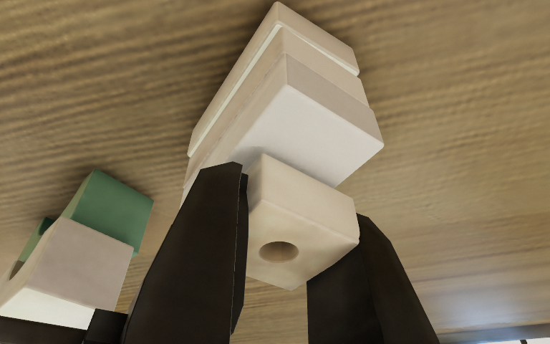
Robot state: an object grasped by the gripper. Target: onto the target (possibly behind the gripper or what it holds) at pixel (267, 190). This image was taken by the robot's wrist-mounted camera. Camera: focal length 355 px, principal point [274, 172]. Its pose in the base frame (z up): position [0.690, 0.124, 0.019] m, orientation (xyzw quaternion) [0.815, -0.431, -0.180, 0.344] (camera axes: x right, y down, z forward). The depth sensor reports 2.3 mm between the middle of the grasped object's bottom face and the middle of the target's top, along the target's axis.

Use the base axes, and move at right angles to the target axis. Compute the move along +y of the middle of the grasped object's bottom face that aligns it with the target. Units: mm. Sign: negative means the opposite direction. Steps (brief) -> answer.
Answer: Move right ≈ -3.0 mm, along [0.56, -0.83, 0.00]
Move farther from the camera ≈ -3.8 mm, along [-0.83, -0.56, 0.00]
y: -3.0 × -0.83 + -3.8 × -0.56 = 4.6 mm
Final answer: 4.6
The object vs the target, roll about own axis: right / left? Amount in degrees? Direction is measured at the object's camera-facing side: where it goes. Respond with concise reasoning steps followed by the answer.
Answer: Across its leading end, its midline runs from [231, 185] to [319, 224]
Matched to the target, that would run from [230, 185] to [319, 223]
So it's rolled about 1° right
Final answer: 1° right
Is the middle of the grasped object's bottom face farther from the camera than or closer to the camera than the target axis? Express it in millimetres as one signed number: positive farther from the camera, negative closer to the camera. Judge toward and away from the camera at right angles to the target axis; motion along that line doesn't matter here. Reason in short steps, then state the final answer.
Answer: Leading end at [278, 205], target at [267, 190]
Gap along the axis ≈ 2.3 mm
Pushed straight on, it lands at [277, 199]
Its miss has a component of 8.9 px farther from the camera
Scale that way ≈ 2.34 px/mm
Offset = 8.9 / 2.34 = 3.8 mm
Final answer: 3.8
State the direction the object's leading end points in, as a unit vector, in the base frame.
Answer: [-0.01, 0.00, -1.00]
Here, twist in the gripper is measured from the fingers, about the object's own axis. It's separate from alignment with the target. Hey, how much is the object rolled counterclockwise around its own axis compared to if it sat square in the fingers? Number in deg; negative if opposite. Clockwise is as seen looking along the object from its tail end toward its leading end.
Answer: -8
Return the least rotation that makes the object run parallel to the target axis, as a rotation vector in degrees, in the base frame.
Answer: [0, 0, 0]
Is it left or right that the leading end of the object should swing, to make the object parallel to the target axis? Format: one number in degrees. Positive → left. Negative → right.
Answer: 0
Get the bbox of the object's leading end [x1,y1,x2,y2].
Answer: [205, 150, 354, 246]
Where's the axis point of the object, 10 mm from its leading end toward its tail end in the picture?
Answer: [278, 235]
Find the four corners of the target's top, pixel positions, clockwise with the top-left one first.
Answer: [285, 84], [387, 146], [256, 255], [172, 225]
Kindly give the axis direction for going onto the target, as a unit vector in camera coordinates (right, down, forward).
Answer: [0.00, -0.72, 0.70]
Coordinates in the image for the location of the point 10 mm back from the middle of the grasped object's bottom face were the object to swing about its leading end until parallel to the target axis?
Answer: [278, 235]
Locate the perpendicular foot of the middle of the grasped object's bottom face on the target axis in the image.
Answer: [267, 196]
